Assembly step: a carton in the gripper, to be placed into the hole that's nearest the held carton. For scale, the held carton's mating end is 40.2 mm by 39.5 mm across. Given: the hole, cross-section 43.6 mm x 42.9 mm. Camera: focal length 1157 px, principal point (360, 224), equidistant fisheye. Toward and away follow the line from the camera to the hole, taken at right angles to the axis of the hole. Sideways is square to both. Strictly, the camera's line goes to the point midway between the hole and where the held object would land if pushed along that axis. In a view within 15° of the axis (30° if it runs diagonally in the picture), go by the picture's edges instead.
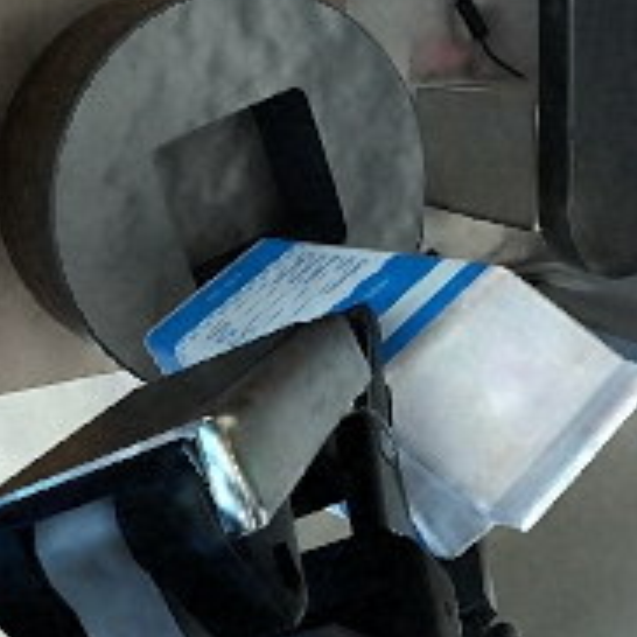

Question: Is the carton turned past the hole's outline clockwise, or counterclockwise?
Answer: counterclockwise
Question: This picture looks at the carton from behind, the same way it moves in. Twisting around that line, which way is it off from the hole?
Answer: Counterclockwise.
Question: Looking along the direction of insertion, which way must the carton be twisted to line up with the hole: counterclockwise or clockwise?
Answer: clockwise
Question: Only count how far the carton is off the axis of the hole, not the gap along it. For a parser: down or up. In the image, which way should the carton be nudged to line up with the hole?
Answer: up
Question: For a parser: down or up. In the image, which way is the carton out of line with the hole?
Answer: down
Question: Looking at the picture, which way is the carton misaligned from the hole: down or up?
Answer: Down
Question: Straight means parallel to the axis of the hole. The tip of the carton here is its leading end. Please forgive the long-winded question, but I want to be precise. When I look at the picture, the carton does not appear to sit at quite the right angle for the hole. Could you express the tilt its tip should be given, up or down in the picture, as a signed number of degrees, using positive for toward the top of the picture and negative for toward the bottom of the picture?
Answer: +6°
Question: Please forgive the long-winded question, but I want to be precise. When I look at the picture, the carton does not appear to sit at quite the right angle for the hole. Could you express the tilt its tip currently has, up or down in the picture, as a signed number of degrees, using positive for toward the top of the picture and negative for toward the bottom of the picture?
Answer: -6°
